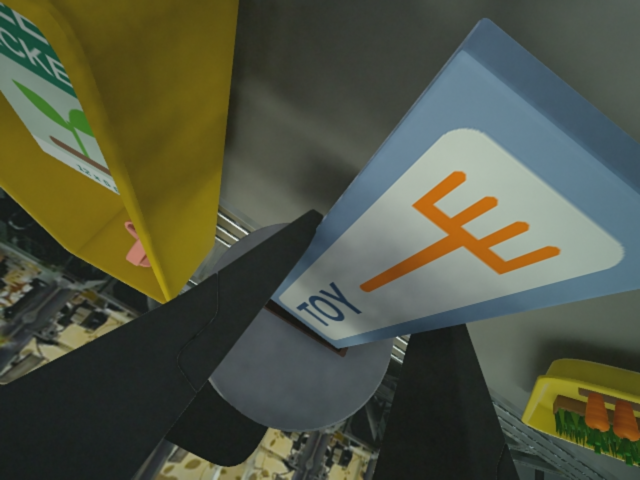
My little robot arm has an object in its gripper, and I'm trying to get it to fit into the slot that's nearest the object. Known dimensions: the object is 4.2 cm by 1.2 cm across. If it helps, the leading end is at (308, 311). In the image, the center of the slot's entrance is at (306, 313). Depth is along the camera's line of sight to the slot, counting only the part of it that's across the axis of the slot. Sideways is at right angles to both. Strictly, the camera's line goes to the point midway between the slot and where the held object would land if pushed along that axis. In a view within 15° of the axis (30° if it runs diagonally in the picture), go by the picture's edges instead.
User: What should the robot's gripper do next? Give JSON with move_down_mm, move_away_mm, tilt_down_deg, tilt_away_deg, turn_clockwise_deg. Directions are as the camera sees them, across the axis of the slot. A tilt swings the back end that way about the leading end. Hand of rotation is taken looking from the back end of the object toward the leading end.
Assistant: {"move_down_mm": 0.5, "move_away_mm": 0.2, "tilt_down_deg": 0, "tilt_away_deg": 0, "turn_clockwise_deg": -5}
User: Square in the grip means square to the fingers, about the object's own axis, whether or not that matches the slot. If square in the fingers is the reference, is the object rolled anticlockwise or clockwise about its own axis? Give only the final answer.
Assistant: Clockwise
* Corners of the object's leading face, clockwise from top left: (279, 274), (349, 327), (337, 349), (264, 294)
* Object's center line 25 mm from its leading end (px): (327, 299)
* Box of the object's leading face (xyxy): [264, 274, 349, 349]
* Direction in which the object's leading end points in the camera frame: [-0.34, 0.38, 0.86]
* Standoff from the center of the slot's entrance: 3.4 mm
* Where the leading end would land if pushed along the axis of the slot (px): (305, 312)
